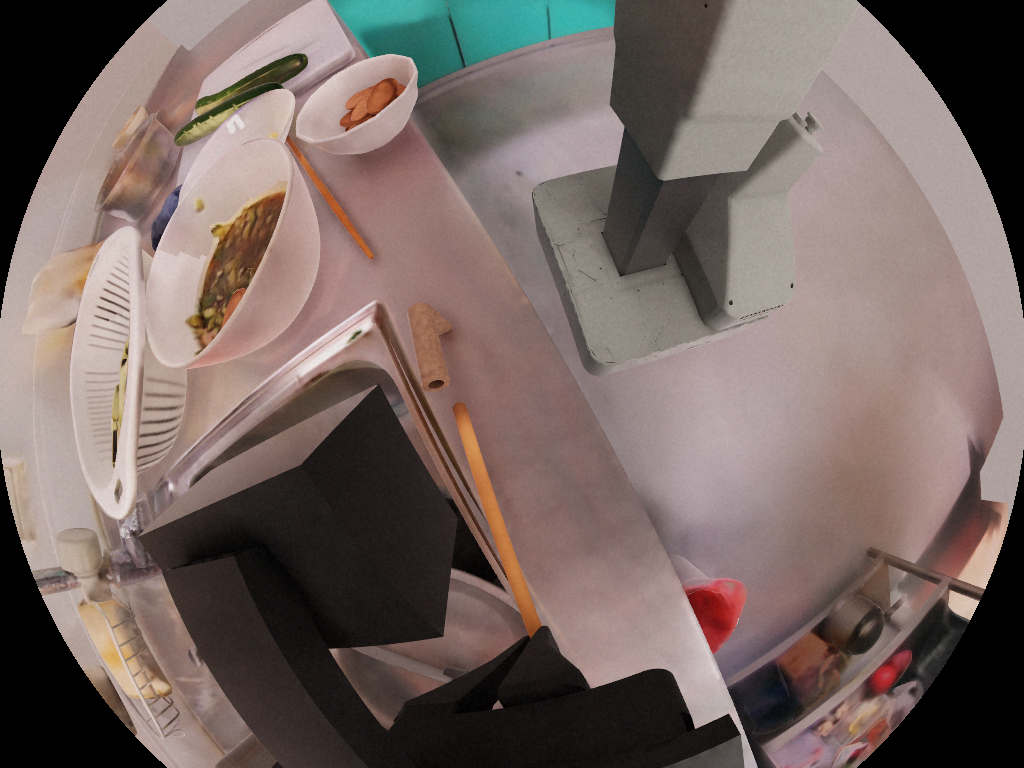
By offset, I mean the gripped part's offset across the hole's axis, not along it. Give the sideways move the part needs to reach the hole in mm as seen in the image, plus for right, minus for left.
-8.0 mm
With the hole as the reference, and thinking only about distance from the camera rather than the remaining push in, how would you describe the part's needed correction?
Closer to the camera
